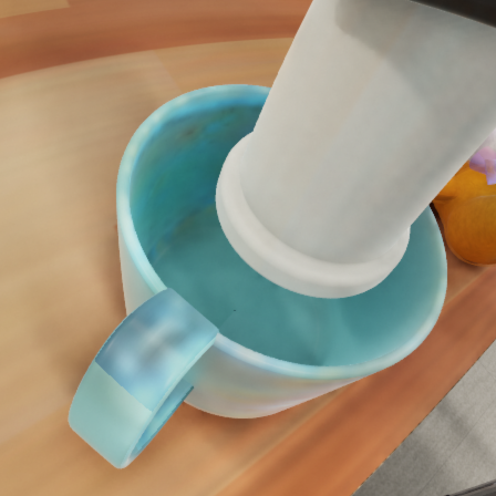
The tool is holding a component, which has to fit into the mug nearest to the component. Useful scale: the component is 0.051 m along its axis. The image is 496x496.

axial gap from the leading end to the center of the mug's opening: 3.5 mm
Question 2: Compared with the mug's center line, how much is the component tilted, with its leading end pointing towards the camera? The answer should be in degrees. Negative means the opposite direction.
-3
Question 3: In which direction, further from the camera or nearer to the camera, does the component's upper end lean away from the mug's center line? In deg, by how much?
3° nearer
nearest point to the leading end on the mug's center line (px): (310, 189)
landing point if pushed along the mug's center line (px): (301, 227)
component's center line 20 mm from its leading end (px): (370, 117)
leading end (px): (310, 213)
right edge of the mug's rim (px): (438, 295)
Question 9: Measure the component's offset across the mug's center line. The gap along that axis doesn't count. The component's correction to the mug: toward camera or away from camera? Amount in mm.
Away from camera, 4.6 mm.
